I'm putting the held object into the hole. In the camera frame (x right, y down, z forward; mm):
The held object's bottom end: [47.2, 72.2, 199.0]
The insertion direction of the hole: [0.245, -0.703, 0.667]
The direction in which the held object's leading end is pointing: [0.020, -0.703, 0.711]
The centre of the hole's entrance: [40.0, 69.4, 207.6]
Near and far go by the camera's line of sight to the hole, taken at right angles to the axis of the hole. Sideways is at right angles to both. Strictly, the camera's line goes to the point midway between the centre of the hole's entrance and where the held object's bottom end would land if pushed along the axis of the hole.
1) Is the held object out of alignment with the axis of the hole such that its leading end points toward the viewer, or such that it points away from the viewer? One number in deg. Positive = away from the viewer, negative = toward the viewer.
0
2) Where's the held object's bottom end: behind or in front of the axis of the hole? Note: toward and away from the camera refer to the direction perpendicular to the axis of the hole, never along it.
in front
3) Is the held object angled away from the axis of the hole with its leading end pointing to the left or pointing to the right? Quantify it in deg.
13 deg left
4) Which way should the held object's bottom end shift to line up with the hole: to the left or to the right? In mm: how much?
9.3 mm left
